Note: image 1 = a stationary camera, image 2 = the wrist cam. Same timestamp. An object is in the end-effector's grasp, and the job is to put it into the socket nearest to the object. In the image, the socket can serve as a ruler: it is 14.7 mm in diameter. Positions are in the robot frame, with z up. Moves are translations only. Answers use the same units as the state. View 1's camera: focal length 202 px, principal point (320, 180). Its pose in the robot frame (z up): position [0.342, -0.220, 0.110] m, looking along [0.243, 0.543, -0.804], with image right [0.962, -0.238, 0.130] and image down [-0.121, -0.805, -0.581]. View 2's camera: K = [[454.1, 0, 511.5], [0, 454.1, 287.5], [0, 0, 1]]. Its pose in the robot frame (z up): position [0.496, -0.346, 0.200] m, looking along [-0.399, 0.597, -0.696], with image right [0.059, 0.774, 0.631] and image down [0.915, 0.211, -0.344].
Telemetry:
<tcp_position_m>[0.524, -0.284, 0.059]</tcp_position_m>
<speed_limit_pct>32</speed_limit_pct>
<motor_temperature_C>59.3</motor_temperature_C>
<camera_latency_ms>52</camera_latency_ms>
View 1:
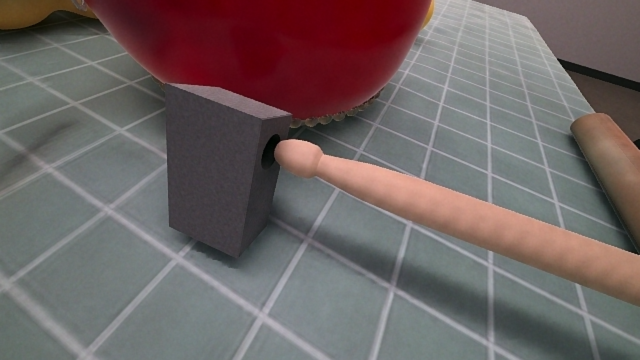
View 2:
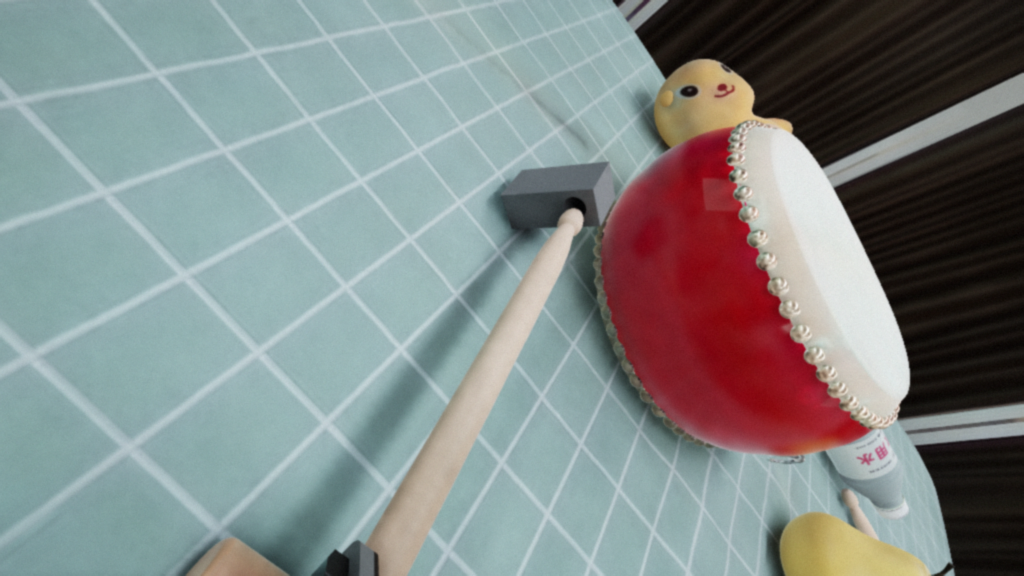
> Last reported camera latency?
52 ms
